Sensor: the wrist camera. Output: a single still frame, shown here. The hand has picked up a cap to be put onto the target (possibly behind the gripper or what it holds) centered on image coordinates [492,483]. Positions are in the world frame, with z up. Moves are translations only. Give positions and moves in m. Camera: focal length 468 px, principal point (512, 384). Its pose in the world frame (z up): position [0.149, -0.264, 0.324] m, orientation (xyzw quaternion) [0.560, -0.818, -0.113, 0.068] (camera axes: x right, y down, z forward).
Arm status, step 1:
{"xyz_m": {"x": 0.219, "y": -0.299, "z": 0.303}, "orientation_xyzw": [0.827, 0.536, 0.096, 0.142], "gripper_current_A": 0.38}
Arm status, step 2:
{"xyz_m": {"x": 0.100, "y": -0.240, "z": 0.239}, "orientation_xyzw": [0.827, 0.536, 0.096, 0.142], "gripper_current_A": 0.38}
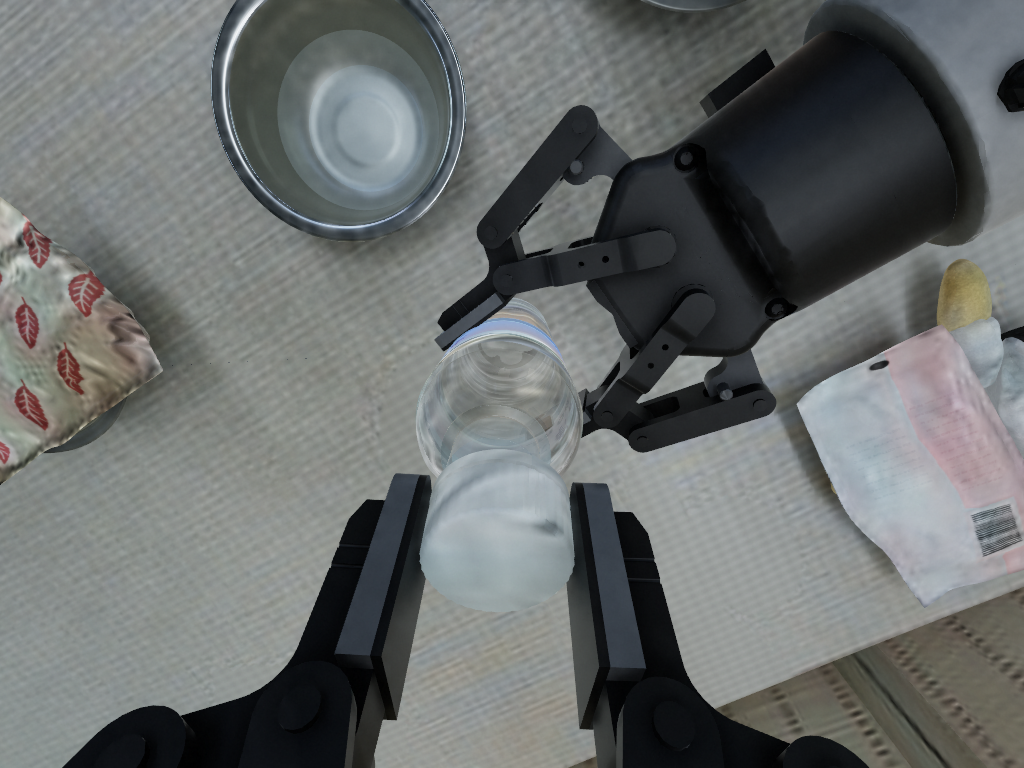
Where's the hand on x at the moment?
0.100

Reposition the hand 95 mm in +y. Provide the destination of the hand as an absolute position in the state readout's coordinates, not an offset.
{"x": 0.100, "y": -0.145, "z": 0.239}

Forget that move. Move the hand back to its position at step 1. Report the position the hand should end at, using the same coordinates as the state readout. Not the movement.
{"x": 0.219, "y": -0.299, "z": 0.303}

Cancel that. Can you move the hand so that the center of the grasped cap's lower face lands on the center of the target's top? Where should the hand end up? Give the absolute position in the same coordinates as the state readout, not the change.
{"x": 0.098, "y": -0.237, "z": 0.224}

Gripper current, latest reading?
0.38 A
